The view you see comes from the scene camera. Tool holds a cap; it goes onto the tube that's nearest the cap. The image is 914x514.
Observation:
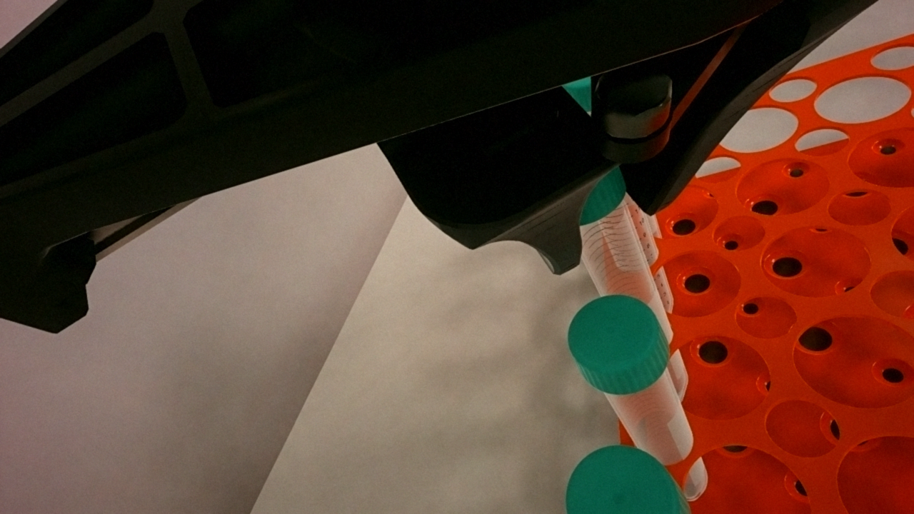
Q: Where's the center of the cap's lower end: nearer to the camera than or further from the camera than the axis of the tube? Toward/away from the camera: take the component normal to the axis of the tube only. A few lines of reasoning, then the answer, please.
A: Bottom at (583, 198), tube at (595, 215)
Gap along the axis ≈ 11.6 mm
Pushed straight on, it lands at (596, 228)
Its miss has a component of 11.7 px nearer to the camera
Scale that way ≈ 2.58 px/mm
Offset = 11.7 / 2.58 = 4.5 mm
=> nearer

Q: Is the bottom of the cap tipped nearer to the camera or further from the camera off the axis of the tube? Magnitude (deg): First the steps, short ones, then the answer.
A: If it were straight, the cap would be seen about 49° from end-on
It's seen about 54° from end-on
Its tail end leans 54 - 49 = 5° further from the camera, so its bottom points nearer to the camera
=> nearer, 5 degrees

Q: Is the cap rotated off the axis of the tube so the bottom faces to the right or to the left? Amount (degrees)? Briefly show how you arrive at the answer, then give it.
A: Bottom at (583, 198)
10 mm back along its center line: (571, 167)
If it were straight, that would be at (570, 169)
The difference has a component of 1.9 px to the right
At about 4.32 px/mm, that's 1.9 / 4.32 = 0.4 mm
Its tail end leans asin(0.4 / 10) = 2° that way, so its bottom points to the left
=> left, 2 degrees
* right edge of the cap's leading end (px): (624, 182)
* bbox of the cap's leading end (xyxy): [542, 171, 626, 227]
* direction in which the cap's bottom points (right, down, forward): [0.42, 0.69, 0.59]
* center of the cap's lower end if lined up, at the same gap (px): (583, 185)
